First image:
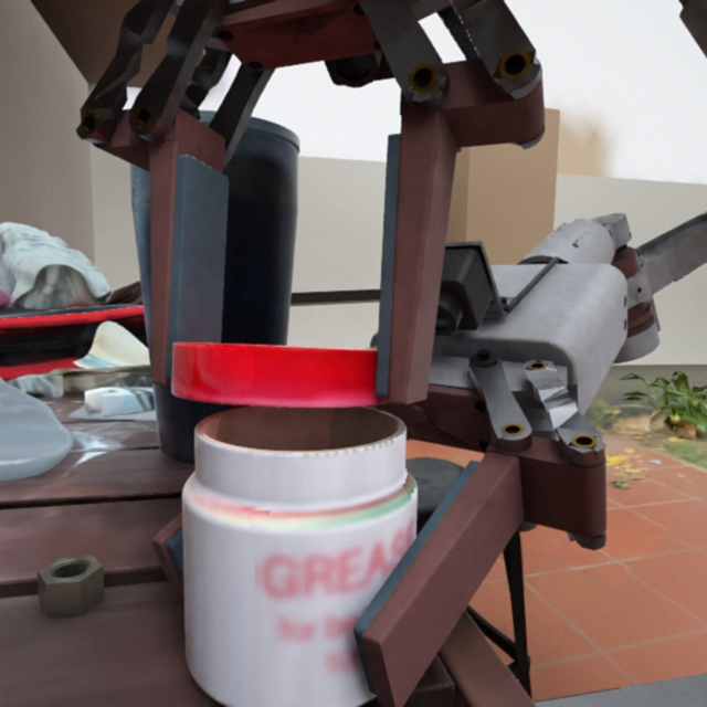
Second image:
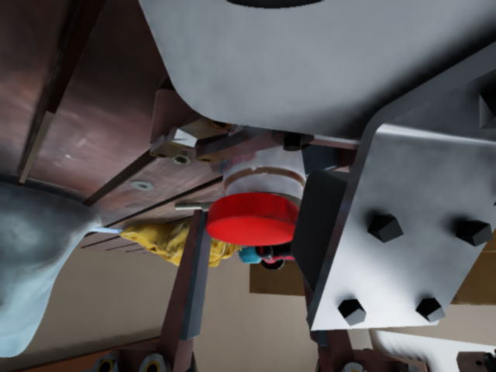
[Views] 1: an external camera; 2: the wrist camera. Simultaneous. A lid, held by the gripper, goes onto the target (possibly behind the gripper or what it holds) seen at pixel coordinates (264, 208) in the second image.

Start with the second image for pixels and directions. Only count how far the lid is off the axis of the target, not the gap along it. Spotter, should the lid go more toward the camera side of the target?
No
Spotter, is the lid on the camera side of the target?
Yes
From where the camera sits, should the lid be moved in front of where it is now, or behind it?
behind
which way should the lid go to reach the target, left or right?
right
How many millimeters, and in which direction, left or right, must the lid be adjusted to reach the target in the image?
7.2 mm, right
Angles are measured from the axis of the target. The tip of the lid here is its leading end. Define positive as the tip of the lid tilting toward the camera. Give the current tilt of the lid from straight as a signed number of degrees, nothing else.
-6
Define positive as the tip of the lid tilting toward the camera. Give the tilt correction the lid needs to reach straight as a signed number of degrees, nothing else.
6
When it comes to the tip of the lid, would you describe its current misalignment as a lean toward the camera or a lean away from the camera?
Away
